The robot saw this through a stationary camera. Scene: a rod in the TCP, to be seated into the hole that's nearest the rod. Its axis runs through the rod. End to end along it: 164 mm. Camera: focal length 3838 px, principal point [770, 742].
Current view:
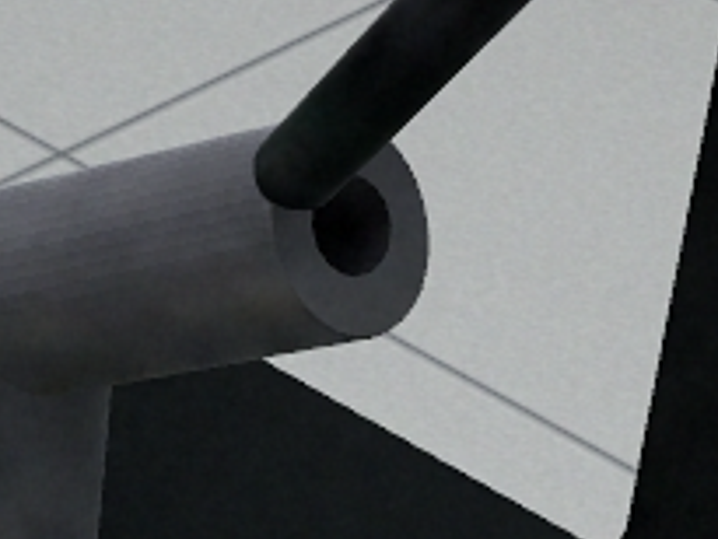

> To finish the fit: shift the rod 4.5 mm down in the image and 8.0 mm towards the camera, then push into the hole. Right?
No. That move goes the wrong way. Swing the rod's tail end 19° down in the image and 14° away from the camera, pivoting on its leading end. Shift the rod 4.5 mm down in the image and 8.0 mm away from the camera. Then push it straight in.
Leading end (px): [288, 179]
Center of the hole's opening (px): [352, 225]
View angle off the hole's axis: 47°
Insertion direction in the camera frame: [-0.78, 0.07, 0.62]
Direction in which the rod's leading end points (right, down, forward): [-0.52, 0.32, 0.79]
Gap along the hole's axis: 1.9 mm
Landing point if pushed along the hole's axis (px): [270, 183]
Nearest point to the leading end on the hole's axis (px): [369, 221]
